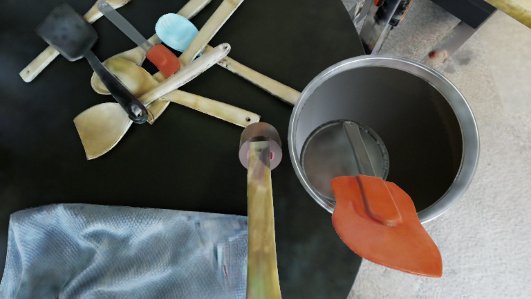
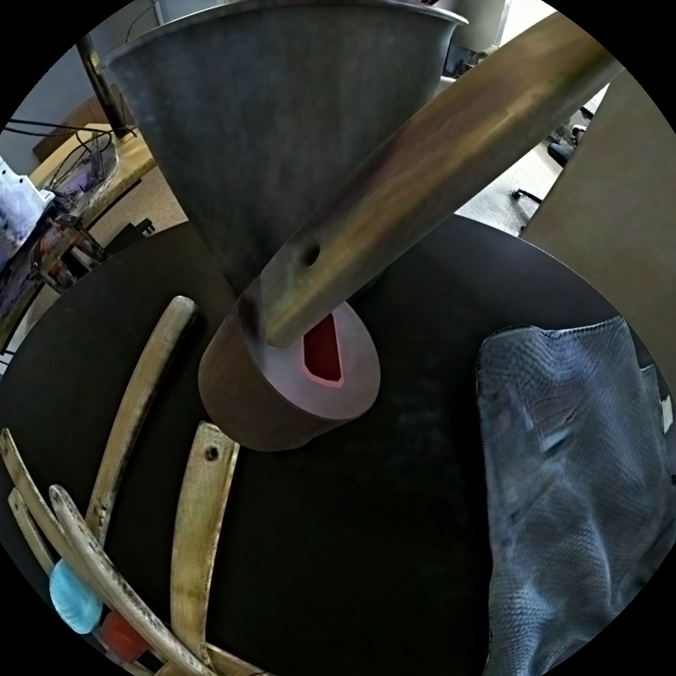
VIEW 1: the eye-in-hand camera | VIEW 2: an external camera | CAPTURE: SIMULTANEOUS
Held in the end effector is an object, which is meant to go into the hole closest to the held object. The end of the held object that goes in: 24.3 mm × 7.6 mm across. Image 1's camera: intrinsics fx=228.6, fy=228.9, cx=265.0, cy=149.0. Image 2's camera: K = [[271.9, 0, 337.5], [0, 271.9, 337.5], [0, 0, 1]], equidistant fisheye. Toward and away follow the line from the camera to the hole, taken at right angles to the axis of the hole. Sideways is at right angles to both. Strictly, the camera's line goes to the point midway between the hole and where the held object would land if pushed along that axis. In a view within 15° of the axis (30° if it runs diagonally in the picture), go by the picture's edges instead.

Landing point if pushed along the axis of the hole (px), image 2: [261, 321]
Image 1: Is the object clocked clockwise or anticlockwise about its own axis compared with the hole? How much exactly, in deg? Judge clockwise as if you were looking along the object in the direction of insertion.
Anticlockwise, 10 deg
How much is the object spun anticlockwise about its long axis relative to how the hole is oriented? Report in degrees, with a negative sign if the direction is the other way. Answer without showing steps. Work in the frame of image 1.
10
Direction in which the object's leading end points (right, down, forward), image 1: [-0.03, -0.51, 0.86]
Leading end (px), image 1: [259, 143]
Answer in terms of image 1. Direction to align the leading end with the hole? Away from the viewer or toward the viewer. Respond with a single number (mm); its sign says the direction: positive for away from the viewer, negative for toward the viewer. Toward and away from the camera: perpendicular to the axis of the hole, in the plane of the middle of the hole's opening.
20
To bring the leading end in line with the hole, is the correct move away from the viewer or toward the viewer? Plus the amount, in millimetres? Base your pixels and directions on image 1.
Away, 20 mm
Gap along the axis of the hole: 5 mm
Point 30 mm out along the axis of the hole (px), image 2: [394, 274]
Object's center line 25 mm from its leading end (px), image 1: [260, 154]
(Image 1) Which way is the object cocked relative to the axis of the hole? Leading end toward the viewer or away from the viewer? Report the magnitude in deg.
0 deg
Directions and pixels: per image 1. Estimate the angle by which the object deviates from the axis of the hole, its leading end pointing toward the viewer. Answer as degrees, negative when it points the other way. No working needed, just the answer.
0
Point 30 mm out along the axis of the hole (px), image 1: [261, 169]
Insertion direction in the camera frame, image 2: [-0.64, 0.50, 0.58]
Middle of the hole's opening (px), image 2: [320, 336]
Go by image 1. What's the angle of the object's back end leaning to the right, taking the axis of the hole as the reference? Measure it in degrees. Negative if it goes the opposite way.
0
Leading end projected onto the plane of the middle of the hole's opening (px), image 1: [259, 141]
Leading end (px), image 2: [271, 310]
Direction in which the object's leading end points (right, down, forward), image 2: [-0.64, 0.50, 0.58]
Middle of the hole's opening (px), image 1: [260, 155]
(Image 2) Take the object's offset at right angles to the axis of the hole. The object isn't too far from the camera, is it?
No, it isn't.
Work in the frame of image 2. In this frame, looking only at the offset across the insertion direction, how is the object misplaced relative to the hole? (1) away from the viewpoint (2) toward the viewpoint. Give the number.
2
